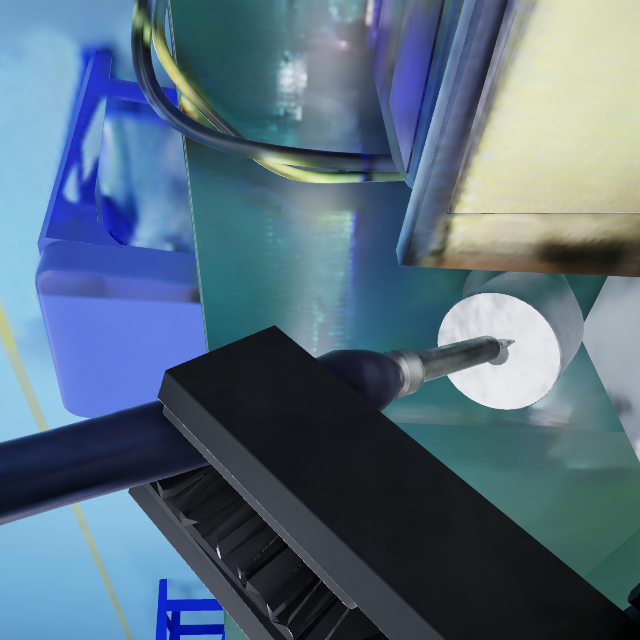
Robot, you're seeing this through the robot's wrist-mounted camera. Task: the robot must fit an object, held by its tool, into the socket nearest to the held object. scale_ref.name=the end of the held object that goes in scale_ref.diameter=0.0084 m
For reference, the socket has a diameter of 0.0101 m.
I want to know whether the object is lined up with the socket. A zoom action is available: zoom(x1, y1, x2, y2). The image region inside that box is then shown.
zoom(450, 250, 600, 400)
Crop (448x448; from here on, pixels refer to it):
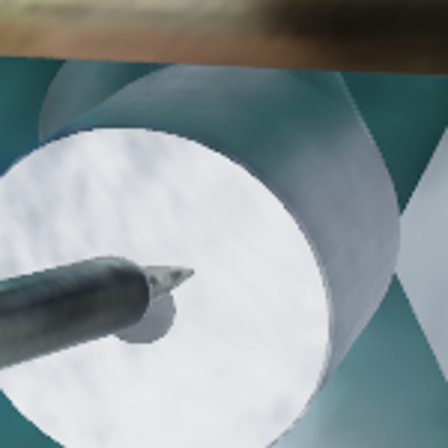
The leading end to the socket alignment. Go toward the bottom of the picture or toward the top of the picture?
Down
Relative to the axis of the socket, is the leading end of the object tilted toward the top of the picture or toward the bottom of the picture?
Down
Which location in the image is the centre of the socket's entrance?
(134, 305)
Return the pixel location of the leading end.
(190, 272)
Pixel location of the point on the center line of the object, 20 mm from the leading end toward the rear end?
(98, 297)
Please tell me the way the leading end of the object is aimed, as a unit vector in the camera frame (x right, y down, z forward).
[0.73, -0.11, 0.68]
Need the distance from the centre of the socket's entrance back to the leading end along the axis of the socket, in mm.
7.6 mm
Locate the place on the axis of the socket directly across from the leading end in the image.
(112, 326)
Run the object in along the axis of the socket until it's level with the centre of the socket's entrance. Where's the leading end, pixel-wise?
(210, 252)
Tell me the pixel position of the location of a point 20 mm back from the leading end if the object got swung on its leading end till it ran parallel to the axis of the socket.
(132, 330)
